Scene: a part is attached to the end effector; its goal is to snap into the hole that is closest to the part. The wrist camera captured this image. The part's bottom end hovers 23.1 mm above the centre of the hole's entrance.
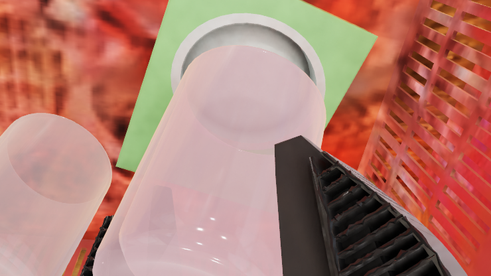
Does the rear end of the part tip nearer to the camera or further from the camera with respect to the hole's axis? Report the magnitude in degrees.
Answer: 10 degrees further
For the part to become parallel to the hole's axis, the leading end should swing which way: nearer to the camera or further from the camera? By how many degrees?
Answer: 10 degrees further
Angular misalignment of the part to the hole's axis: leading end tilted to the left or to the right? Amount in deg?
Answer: 19 degrees right
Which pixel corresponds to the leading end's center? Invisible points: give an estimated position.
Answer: [252, 105]
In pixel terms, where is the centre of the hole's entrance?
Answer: [249, 87]
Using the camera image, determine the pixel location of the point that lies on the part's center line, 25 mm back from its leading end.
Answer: [240, 143]
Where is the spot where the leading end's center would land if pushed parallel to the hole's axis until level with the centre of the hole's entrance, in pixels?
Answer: [248, 87]
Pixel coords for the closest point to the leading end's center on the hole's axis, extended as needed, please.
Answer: [254, 105]
